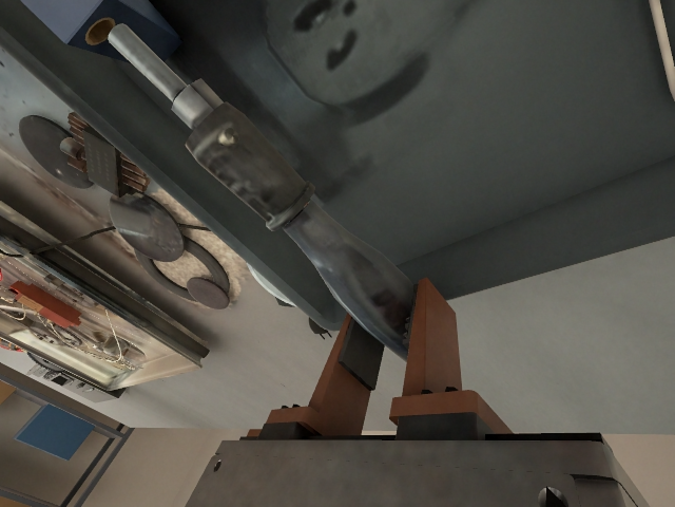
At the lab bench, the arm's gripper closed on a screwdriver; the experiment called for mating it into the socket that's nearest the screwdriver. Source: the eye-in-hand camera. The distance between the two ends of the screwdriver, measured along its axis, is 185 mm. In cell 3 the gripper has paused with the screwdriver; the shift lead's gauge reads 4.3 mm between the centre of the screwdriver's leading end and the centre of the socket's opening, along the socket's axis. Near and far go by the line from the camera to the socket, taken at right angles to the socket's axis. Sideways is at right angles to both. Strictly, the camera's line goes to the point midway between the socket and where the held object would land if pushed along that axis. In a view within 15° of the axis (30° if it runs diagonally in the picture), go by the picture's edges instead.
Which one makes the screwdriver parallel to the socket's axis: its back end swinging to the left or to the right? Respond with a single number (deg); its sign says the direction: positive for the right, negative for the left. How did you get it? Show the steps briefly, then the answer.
Leading end at (116, 32)
50 mm back along its center line: (238, 157)
If it were straight, that would be at (236, 158)
The difference has a component of 2.8 px to the right
At about 2.64 px/mm, that's 2.8 / 2.64 = 1.1 mm
Its back end leans asin(1.1 / 50) = 1° that way, so its leading end points to the left
So: -1

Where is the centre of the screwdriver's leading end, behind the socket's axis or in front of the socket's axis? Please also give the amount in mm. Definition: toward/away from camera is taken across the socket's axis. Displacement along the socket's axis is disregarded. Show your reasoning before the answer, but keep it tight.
Leading end at (116, 32), socket at (100, 31)
Gap along the axis ≈ 4.3 mm
Pushed straight in, it lands at (103, 18)
Its miss has a component of 7.8 px toward the viewer
Scale that way ≈ 1.91 px/mm
Offset = 7.8 / 1.91 = 4.1 mm
So: in front, 4.1 mm

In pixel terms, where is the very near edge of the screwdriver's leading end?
(111, 26)

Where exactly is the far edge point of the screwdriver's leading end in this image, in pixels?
(120, 36)

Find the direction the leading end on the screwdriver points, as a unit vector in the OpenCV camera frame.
[-0.64, -0.66, -0.40]
